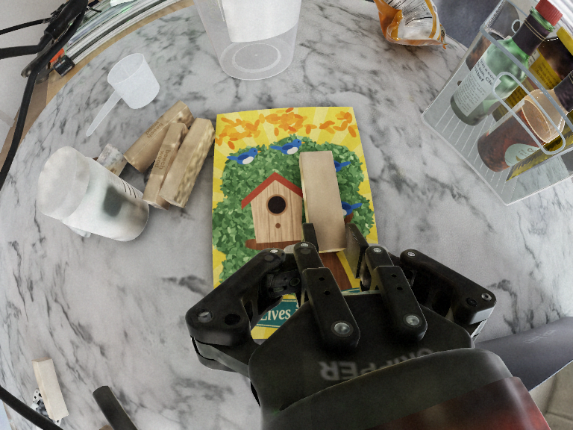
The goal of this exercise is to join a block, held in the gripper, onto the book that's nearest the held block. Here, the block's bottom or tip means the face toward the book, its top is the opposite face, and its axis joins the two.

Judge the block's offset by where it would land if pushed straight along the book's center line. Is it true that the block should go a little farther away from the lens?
No
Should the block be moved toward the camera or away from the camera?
toward the camera
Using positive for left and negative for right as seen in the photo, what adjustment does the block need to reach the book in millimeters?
+18 mm
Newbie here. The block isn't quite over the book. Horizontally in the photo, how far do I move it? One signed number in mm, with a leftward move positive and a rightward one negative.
+18 mm
